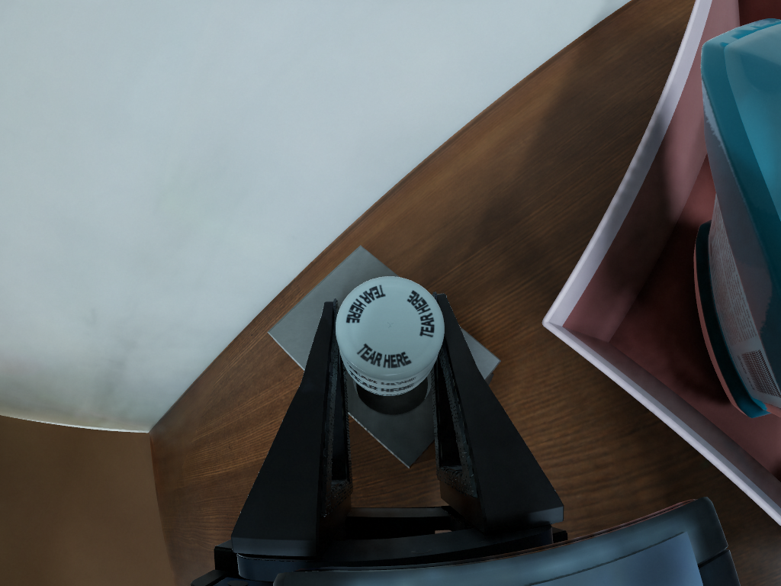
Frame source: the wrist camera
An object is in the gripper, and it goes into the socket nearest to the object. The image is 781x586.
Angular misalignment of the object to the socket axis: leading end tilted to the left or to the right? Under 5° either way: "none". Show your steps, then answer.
Leading end at (388, 352)
30 mm back along its center line: (390, 327)
If it were straight, that would be at (389, 325)
The difference has a component of 1.0 px to the right
At about 3.52 px/mm, that's 1.0 / 3.52 = 0.3 mm
Its rear end leans asin(0.3 / 30) = 1° that way, so its leading end points to the left
=> none
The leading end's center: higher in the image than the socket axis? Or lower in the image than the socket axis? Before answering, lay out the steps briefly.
Leading end at (388, 352), socket at (392, 375)
Gap along the axis ≈ 26.3 mm
Pushed straight in, it lands at (388, 368)
Its miss has a component of 6.6 px toward the top of the picture
Scale that way ≈ 2.28 px/mm
Offset = 6.6 / 2.28 = 2.9 mm
=> higher
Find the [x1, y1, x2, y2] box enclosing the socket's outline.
[352, 337, 432, 414]
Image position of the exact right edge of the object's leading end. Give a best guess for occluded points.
(432, 352)
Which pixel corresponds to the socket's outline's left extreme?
(352, 374)
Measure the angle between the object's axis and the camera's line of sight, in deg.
14
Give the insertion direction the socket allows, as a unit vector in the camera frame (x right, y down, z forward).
[-0.01, 0.41, 0.91]
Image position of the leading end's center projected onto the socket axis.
(393, 360)
